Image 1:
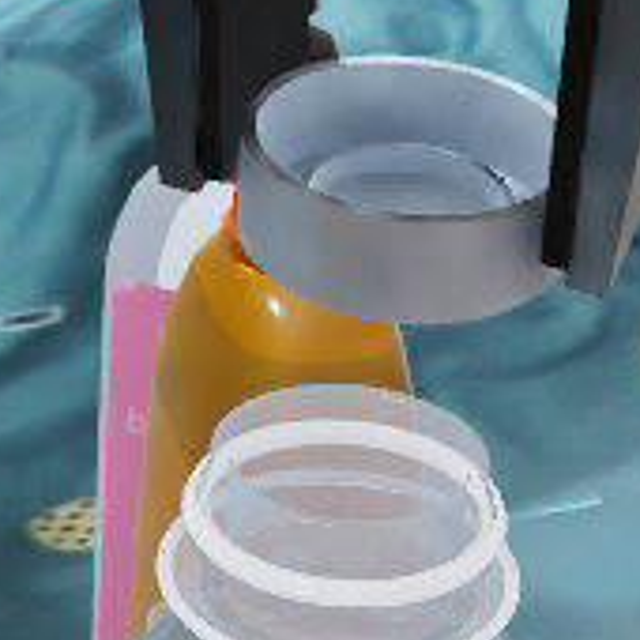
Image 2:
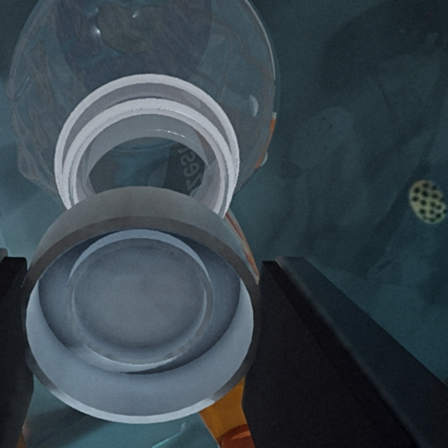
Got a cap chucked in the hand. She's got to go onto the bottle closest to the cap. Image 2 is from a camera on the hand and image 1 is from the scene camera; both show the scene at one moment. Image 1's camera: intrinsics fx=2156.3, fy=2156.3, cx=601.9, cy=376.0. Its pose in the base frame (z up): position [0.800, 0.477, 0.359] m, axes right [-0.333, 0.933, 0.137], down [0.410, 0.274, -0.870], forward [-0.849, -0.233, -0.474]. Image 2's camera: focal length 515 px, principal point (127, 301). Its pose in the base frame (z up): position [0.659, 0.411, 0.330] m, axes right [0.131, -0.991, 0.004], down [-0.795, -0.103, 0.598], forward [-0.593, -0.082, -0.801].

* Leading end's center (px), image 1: (403, 237)
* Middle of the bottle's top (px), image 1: (351, 453)
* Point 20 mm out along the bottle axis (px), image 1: (367, 287)
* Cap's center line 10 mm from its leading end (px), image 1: (412, 152)
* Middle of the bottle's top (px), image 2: (149, 202)
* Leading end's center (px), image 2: (138, 289)
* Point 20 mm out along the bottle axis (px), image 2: (154, 257)
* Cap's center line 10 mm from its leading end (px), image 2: (139, 324)
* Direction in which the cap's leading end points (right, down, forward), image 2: [0.01, -0.51, 0.86]
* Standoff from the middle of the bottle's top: 25 mm
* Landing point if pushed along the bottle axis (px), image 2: (136, 215)
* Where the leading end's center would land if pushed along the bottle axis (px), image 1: (382, 446)

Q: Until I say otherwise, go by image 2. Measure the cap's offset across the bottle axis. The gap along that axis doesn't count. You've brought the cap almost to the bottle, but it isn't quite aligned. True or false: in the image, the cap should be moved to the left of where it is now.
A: False

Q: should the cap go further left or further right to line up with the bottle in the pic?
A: further right

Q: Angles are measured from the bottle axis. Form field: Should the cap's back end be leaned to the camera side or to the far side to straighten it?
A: The back end should be leaned 6° to the far side.

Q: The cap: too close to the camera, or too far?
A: Too far

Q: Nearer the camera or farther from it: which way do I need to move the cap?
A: Nearer the camera.

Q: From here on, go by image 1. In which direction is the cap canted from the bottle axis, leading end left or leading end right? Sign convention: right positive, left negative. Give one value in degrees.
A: 0

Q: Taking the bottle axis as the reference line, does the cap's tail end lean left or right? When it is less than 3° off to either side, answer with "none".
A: none
